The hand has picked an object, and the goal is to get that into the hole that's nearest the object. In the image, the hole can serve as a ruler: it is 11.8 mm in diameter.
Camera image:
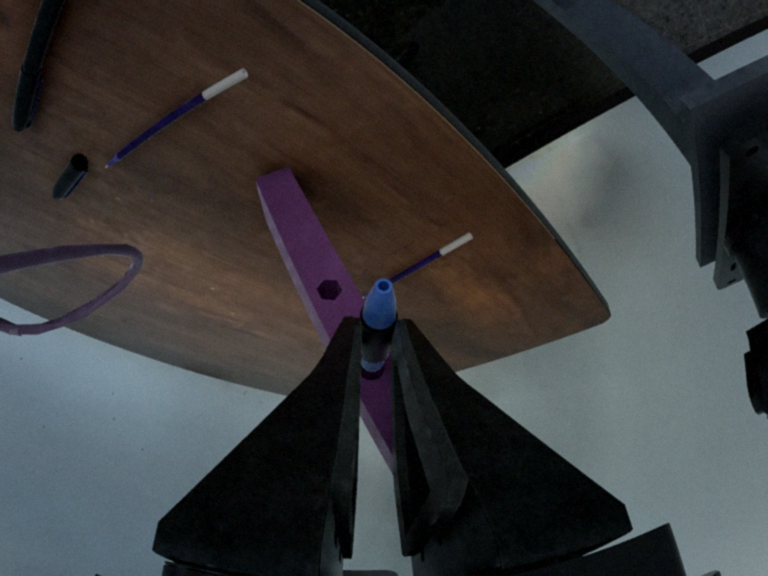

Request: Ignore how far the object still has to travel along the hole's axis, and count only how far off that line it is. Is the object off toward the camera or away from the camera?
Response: toward the camera
